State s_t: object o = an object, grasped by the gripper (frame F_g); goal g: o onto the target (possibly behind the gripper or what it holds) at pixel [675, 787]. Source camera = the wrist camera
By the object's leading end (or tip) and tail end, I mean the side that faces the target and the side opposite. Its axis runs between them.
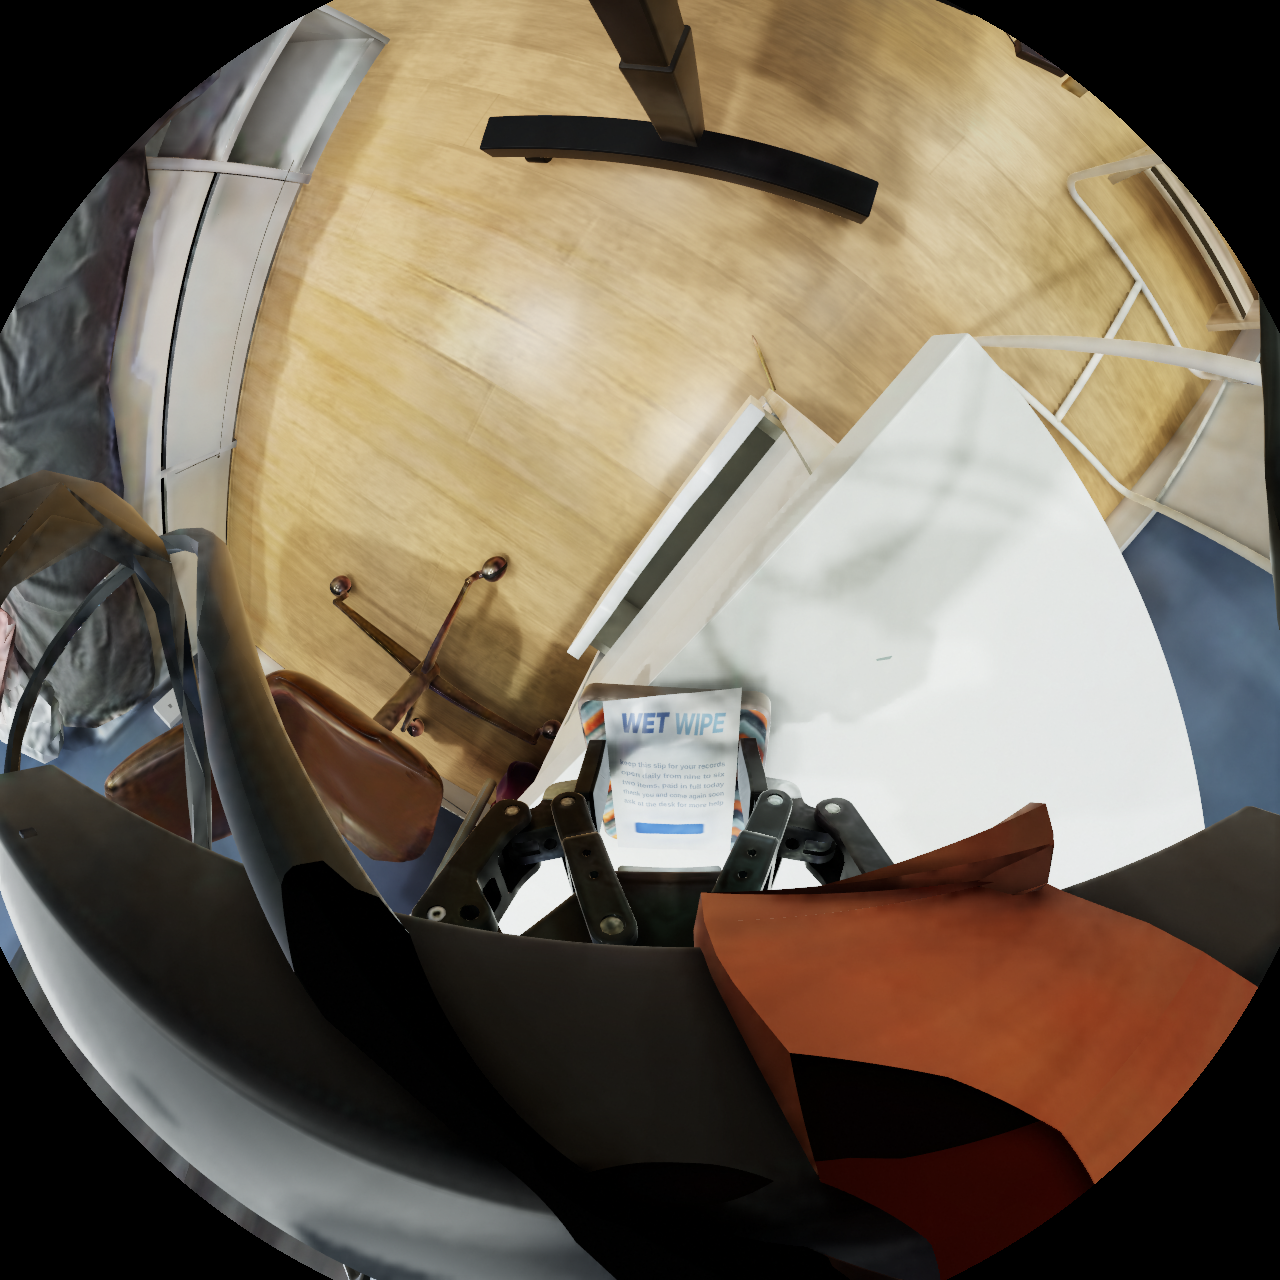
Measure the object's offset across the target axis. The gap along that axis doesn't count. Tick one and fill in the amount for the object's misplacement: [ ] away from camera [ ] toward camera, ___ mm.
Toward camera, 16.8 mm
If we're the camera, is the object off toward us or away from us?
toward us
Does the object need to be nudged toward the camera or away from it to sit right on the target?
Away from it
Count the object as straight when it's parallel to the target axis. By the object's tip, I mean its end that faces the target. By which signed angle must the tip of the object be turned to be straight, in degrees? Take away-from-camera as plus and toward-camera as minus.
-11°
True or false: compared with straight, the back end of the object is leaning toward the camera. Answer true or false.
true
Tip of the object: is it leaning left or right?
Left.
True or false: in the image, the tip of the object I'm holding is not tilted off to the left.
False
